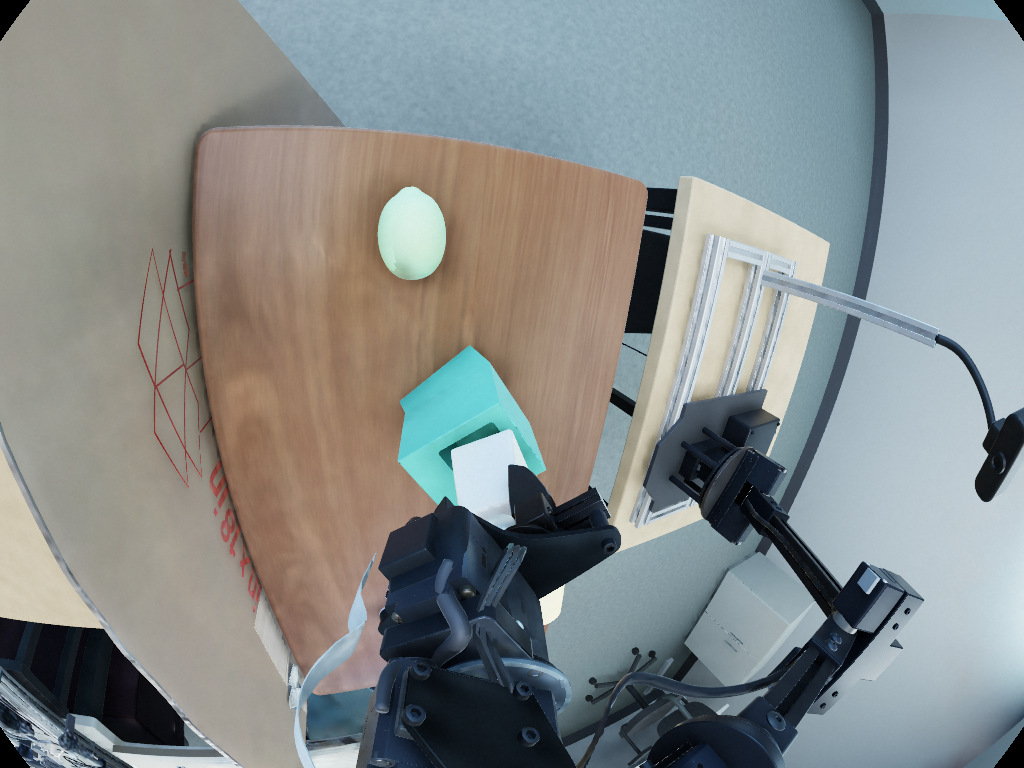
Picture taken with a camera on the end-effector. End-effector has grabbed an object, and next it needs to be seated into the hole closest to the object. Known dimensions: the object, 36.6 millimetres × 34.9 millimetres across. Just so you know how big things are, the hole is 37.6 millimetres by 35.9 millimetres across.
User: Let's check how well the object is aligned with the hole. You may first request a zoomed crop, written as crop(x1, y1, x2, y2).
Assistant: crop(390, 400, 580, 590)
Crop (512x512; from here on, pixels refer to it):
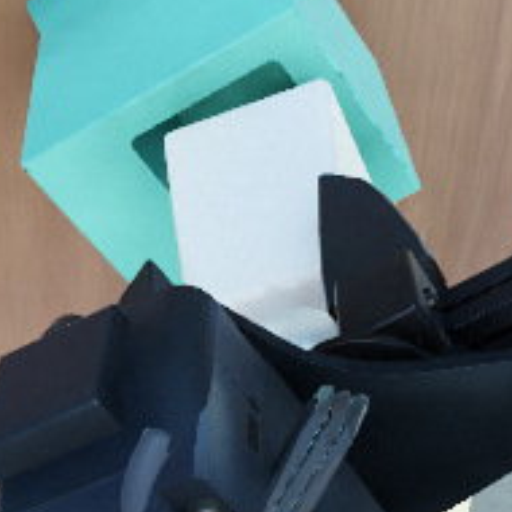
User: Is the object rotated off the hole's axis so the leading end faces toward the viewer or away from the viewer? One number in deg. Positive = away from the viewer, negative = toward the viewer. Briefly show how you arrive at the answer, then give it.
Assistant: If it were straight, the object would be seen about 36° from end-on
It's seen about 35° from end-on
Its tail end leans 36 - 35 = 1° toward the viewer, so its leading end points away from the viewer
So: 1
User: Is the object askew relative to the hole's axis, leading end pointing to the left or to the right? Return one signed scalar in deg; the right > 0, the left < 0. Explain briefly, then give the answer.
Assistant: Leading end at (273, 167)
50 mm back along its center line: (291, 326)
If it were straight, that would be at (302, 327)
The difference has a component of 10.6 px to the left
At about 5.65 px/mm, that's 10.6 / 5.65 = 1.9 mm
Its tail end leans asin(1.9 / 50) = 2° that way, so its leading end points to the right
So: 2
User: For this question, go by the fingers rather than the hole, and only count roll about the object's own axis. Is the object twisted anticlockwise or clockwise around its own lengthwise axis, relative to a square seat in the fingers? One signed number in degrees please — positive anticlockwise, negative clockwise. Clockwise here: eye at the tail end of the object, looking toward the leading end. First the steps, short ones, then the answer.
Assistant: Across its leading end, its midline runs from (193, 194) to (353, 139)
Square in the fingers, that would run from (200, 204) to (348, 128)
So it's rolled about 9° clockwise
So: -9
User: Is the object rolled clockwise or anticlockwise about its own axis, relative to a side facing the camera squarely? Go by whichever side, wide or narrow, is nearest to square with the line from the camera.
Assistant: Anticlockwise
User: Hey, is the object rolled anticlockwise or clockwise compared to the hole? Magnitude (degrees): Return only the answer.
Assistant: Clockwise, 10°
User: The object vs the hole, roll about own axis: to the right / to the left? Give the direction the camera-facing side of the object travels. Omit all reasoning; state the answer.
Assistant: Right
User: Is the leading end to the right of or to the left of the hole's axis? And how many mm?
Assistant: Right, 5.6 mm
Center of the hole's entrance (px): (245, 157)
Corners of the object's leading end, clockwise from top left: (160, 132), (326, 73), (379, 199), (224, 252)
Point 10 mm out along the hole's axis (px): (249, 184)
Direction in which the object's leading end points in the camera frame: [-0.10, -0.41, 0.91]
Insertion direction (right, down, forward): [-0.14, -0.42, 0.90]
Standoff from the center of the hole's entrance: 6.2 mm
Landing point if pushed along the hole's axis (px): (270, 151)
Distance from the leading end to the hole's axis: 5.6 mm
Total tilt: 2°
